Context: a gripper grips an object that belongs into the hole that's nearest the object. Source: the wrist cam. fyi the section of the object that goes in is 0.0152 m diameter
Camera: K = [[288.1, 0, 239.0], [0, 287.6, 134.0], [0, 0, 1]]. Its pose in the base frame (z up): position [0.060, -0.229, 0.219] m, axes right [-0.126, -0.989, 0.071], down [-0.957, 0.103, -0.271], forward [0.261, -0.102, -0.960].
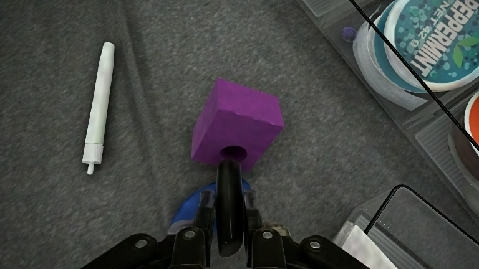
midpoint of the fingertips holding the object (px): [229, 205]
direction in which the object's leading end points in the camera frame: [-0.03, -0.80, 0.60]

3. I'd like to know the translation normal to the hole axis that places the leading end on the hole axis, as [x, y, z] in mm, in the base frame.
[0.8, -2.9, 2.1]
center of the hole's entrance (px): [233, 154]

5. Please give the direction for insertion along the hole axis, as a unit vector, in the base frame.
[0.89, -0.08, -0.45]
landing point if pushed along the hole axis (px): [228, 157]

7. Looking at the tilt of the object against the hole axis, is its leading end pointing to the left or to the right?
right

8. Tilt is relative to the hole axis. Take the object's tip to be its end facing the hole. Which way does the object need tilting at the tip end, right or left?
Left
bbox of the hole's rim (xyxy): [218, 145, 247, 163]
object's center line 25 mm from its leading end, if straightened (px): [230, 200]
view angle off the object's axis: 59°
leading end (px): [229, 164]
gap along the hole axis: 6.1 mm
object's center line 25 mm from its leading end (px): [229, 202]

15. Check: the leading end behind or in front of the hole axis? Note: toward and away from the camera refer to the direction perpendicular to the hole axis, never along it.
behind

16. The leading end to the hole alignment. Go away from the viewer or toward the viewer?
toward

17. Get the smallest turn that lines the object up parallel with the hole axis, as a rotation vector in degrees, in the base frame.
[1, 5, 2]

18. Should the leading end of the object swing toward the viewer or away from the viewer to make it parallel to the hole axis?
away

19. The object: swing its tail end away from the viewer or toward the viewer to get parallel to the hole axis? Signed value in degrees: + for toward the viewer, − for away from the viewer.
5

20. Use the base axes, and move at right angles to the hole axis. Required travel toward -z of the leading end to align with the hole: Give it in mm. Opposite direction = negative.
-2.1
